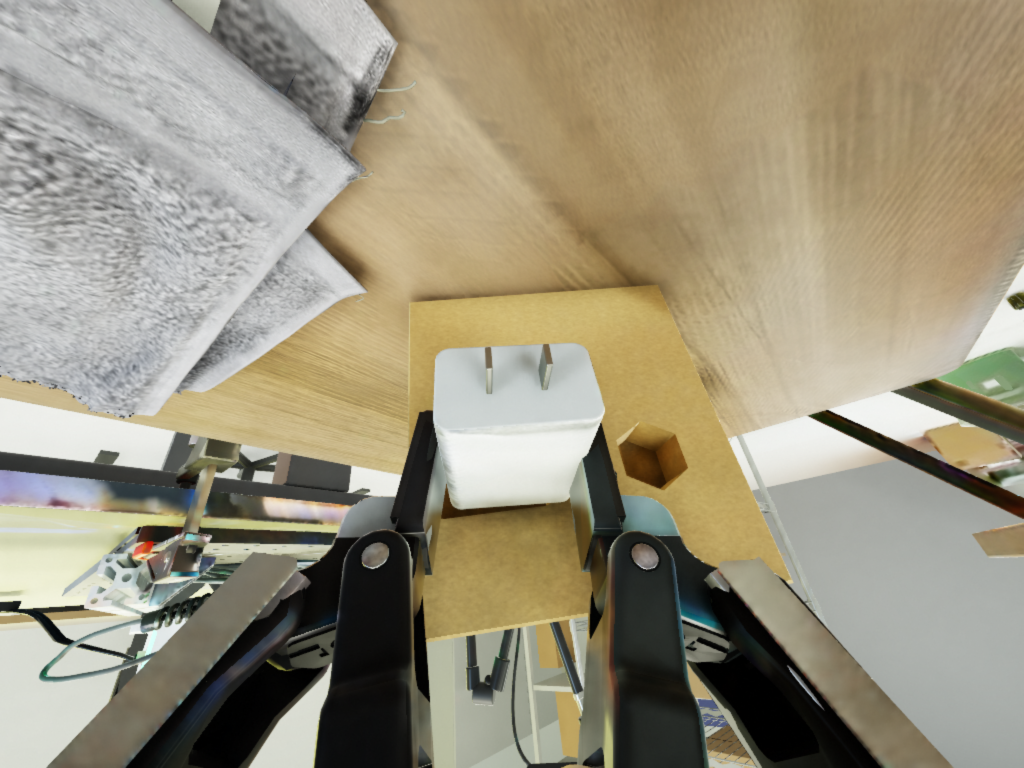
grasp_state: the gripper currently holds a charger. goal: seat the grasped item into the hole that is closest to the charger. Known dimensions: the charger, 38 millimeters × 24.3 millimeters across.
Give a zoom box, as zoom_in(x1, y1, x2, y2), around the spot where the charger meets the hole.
zoom_in(350, 290, 670, 610)
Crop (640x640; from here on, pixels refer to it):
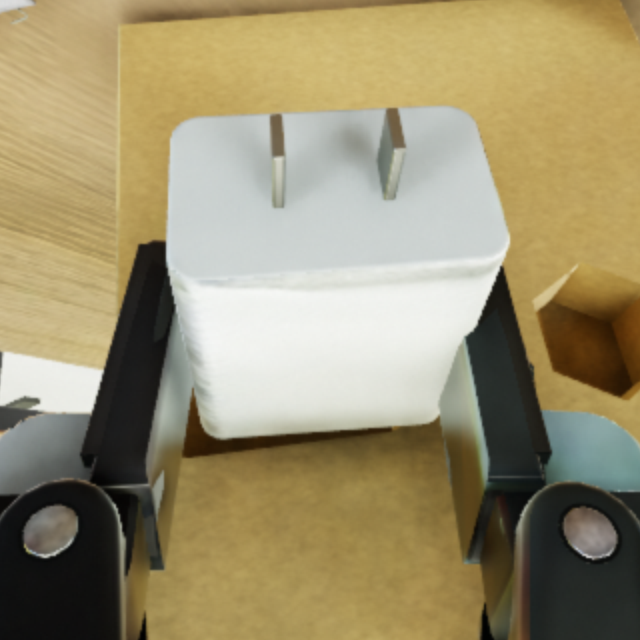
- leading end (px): (317, 361)
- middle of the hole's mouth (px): (281, 366)
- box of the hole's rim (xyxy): [162, 283, 410, 461]
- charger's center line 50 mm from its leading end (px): (329, 173)
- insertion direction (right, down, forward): [-0.04, 0.51, 0.86]
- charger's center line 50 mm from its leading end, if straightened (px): (331, 218)
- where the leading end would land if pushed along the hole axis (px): (316, 369)

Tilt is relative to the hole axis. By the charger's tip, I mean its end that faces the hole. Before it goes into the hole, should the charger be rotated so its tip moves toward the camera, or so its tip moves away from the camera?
It should be rotated so its tip moves away from the camera.

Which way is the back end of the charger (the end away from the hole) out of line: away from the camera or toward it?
Away from the camera

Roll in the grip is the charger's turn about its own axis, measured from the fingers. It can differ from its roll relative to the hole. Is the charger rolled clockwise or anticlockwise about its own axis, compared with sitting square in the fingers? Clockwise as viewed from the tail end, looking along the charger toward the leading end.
anticlockwise

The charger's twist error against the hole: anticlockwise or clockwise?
The twist error is clockwise.

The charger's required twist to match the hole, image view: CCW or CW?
CCW

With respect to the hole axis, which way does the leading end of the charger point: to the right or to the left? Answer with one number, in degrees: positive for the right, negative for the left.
0

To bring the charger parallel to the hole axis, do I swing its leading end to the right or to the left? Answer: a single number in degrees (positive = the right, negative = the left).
0

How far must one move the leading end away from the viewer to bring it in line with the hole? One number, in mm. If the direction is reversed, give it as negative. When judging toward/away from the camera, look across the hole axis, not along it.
0

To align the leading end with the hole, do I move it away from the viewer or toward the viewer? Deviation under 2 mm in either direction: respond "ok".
ok
